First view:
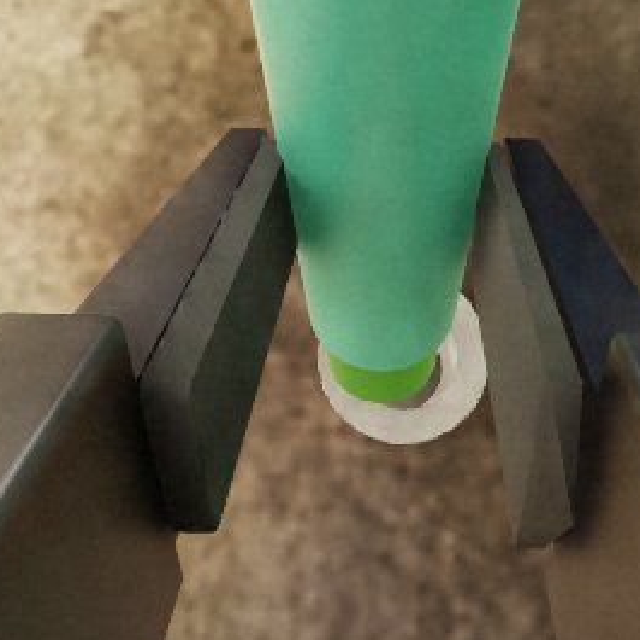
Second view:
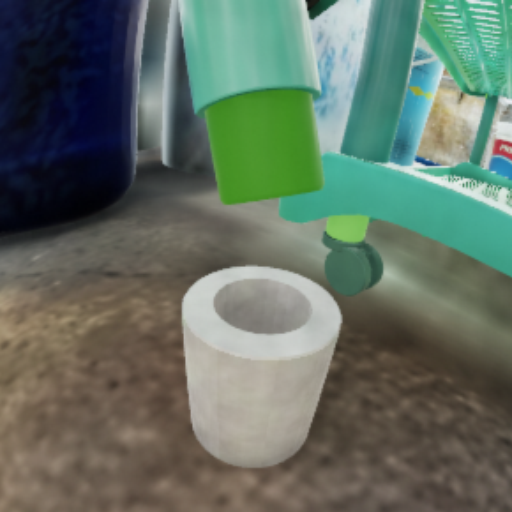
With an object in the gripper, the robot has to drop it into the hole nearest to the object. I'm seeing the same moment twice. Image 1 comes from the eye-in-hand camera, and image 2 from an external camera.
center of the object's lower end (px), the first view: (382, 353)
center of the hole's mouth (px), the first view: (404, 355)
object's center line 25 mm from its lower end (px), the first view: (382, 282)
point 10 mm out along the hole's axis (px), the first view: (405, 351)
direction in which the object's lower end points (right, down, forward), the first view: [-0.04, 0.52, 0.85]
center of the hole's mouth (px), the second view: (263, 303)
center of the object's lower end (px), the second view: (273, 195)
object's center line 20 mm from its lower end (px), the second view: (256, 94)
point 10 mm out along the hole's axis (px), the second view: (267, 266)
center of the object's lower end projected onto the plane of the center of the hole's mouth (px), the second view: (258, 315)
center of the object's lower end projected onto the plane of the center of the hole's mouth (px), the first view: (382, 365)

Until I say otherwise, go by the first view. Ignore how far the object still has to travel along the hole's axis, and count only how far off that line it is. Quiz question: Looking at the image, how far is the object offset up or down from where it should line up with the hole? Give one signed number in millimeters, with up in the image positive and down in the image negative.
-2.4 mm

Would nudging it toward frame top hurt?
No

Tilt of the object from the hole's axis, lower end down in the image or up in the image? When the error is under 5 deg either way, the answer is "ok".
down

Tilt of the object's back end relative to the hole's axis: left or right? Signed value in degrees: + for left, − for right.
0

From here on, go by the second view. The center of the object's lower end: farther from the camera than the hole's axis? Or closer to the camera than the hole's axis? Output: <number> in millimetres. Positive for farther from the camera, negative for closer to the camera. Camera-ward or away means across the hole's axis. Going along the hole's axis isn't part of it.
-5.5

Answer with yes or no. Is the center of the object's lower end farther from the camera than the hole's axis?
no
